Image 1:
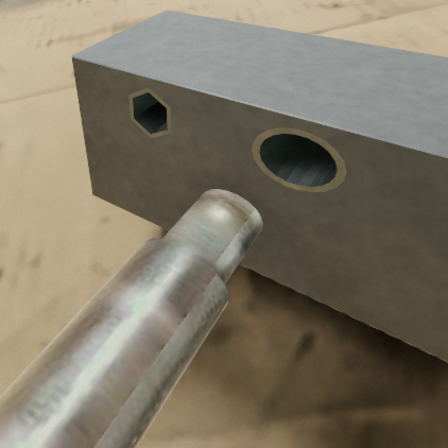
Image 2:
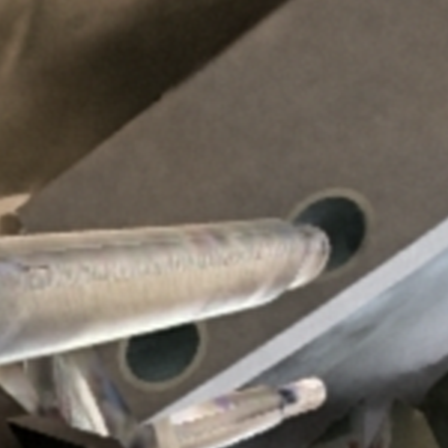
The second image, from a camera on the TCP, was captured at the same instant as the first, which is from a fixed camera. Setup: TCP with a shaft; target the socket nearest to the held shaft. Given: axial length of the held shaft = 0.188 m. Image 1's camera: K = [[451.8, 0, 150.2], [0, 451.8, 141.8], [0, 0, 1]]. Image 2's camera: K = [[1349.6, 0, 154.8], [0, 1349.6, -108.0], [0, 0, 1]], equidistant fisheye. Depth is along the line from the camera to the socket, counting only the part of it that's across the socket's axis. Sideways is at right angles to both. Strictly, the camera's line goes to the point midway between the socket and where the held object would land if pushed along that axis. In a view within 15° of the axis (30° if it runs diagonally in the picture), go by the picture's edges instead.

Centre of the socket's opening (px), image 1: (296, 160)
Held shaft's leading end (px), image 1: (231, 211)
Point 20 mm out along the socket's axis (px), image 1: (256, 212)
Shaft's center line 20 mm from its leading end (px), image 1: (169, 289)
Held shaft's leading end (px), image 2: (296, 256)
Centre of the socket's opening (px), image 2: (325, 235)
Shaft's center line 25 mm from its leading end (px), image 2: (235, 267)
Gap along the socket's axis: 26 mm
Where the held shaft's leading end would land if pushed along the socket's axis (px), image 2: (346, 246)
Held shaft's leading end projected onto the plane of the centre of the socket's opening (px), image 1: (288, 142)
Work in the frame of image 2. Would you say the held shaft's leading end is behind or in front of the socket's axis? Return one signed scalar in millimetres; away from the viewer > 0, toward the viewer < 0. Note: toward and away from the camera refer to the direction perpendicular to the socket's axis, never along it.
-4
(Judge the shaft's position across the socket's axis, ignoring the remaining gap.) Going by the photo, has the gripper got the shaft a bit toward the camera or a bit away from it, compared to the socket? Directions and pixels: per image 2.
A bit toward the camera, 4 mm.
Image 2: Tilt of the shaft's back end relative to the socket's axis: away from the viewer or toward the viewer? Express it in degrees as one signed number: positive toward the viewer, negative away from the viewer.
-1
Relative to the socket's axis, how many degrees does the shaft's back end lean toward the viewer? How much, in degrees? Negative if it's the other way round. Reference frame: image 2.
-1
